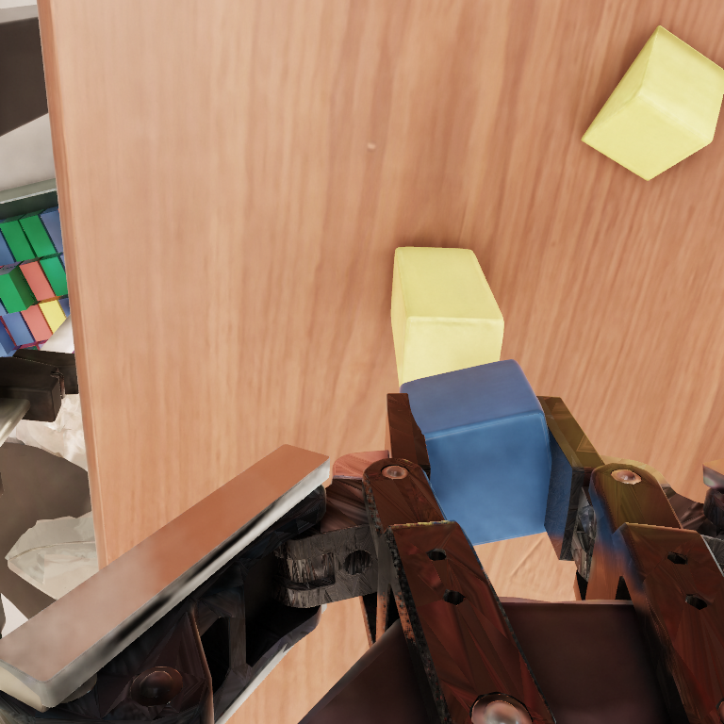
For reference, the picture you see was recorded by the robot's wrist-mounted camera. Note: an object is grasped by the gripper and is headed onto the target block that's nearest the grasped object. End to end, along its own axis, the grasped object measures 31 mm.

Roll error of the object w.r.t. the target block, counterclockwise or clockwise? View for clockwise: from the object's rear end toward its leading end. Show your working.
Across its leading end, its midline runs from x=408, y=433 to x=525, y=409
Matched to the target block, that would run from x=407, y=419 to x=525, y=423
So it's rolled about 16° counterclockwise
Final answer: Counterclockwise

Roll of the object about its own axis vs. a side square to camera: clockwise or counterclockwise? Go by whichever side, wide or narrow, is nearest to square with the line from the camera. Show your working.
Across its leading end, its midline runs from x=408, y=433 to x=525, y=409
Square to the camera, that would run from x=409, y=436 to x=524, y=406
So it's rolled about 4° clockwise
Final answer: Clockwise

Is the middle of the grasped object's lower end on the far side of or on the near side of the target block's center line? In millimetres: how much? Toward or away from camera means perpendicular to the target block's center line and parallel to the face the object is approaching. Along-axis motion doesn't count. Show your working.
Leading end at x=466, y=421, target block at x=451, y=362
Gap along the axis ≈ 34.1 mm
Pushed straight on, it lands at x=449, y=356
Its miss has a component of 6.9 px to the near side
Scale that way ≈ 2.89 px/mm
Offset = 6.9 / 2.89 = 2.4 mm
Final answer: Near side, 2.4 mm

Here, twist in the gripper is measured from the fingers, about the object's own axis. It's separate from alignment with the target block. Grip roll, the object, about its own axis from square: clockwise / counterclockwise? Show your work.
Across its leading end, its midline runs from x=408, y=433 to x=525, y=409
Square in the fingers, that would run from x=407, y=419 to x=525, y=423
So it's rolled about 15° counterclockwise
Final answer: Counterclockwise

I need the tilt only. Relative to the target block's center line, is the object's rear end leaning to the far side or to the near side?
Near side

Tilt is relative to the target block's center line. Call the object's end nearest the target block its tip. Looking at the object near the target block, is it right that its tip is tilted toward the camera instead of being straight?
No

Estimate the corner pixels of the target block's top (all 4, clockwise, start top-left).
x=406, y=317, x=507, y=320, x=493, y=404, x=400, y=402

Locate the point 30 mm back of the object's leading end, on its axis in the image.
x=484, y=485

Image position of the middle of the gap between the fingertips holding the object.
x=468, y=430

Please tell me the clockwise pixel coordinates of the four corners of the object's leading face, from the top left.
x=396, y=380, x=516, y=355, x=534, y=460, x=420, y=482

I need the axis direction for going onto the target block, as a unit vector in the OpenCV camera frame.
[-0.02, -0.49, 0.87]

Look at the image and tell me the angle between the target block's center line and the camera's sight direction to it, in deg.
31°

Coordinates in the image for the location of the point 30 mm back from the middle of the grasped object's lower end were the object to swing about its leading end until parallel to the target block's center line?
x=487, y=500
